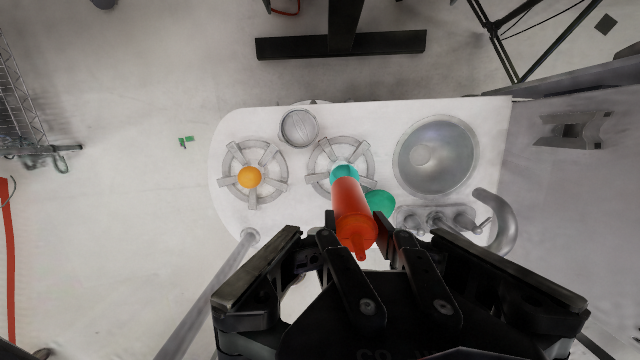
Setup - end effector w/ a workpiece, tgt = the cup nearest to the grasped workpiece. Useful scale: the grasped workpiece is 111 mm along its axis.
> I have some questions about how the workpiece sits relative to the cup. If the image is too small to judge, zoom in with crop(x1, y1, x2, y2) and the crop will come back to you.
crop(270, 110, 430, 270)
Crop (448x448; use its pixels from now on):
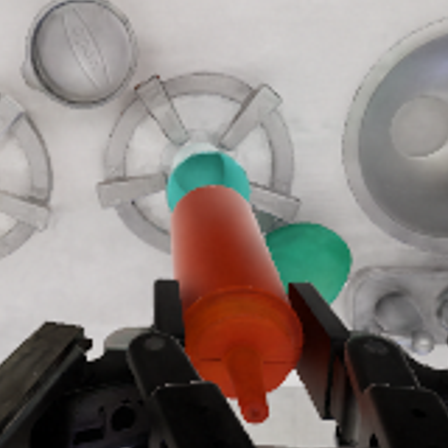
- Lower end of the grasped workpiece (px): [211, 223]
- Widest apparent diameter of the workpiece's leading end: 84 px
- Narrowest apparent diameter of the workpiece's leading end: 77 px
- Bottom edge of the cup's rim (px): [206, 231]
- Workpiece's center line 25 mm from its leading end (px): [217, 249]
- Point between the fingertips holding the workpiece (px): [229, 309]
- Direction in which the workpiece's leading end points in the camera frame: [0.03, -0.34, 0.94]
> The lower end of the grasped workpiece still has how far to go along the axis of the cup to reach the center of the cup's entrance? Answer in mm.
Unclear from nearly end-on: roughly 82 to 115 mm. A side view would settle it.
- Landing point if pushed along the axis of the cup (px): [196, 178]
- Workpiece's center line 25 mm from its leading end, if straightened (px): [218, 243]
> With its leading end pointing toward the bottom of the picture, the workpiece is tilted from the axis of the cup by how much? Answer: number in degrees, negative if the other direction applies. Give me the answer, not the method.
-6
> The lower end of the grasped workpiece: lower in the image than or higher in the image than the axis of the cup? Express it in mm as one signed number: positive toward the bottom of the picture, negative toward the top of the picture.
-8.1
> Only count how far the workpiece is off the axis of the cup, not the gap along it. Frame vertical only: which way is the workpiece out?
Toward the top
